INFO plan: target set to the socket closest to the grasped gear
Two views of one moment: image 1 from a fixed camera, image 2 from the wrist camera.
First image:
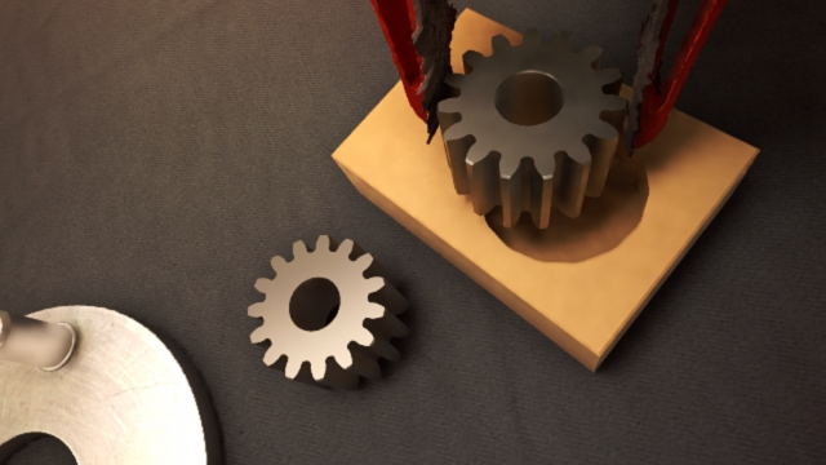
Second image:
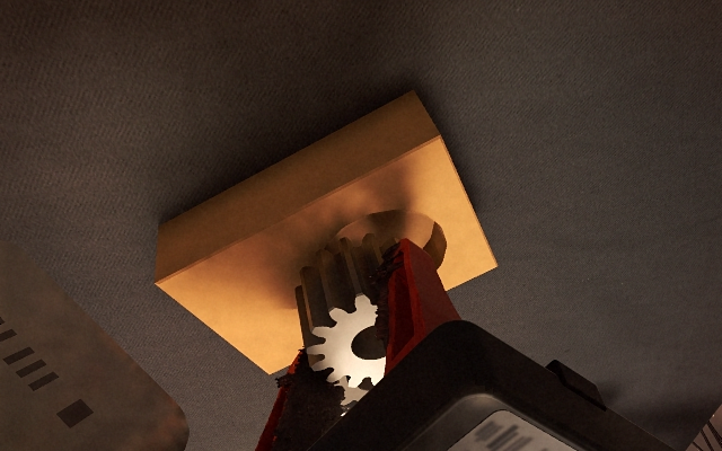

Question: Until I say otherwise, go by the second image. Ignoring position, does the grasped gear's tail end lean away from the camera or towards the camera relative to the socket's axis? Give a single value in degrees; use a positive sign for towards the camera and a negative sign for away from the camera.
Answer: 5
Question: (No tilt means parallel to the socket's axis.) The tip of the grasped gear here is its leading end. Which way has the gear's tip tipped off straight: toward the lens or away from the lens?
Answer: Away from the lens, by 5°.
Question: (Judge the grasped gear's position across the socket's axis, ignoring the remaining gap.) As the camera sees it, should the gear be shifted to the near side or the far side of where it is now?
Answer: the near side
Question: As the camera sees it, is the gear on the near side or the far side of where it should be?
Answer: the far side
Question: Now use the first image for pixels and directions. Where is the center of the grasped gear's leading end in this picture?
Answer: [527, 158]
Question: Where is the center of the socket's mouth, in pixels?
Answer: [560, 185]
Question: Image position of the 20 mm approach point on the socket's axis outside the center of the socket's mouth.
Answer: [560, 147]
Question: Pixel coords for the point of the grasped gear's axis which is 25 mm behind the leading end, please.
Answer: [529, 99]
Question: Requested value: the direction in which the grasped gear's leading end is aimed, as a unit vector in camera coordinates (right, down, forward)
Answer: [0.18, 0.42, 0.89]
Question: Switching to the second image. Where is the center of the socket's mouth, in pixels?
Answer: [383, 260]
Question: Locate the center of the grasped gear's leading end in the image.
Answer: [359, 283]
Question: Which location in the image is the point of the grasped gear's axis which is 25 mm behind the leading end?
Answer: [376, 340]
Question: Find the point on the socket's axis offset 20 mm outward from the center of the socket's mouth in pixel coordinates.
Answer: [400, 305]
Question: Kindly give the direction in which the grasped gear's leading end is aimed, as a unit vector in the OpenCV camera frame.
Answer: [-0.21, -0.59, 0.78]
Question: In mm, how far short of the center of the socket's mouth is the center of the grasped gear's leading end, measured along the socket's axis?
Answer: 4.4 mm
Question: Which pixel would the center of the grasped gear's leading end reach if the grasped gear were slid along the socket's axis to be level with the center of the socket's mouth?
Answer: [356, 273]
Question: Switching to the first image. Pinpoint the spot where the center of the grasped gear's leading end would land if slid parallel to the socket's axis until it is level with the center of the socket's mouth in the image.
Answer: [528, 166]
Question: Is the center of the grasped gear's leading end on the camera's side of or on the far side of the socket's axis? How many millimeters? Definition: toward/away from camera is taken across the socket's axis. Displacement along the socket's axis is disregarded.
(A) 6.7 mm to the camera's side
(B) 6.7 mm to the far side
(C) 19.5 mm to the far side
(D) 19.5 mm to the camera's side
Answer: B
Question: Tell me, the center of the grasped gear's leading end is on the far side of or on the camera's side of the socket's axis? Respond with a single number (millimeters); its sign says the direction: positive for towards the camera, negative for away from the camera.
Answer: -6.7
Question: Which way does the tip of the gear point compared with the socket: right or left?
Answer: Left
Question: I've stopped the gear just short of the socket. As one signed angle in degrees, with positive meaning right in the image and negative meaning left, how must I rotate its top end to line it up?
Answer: -4°
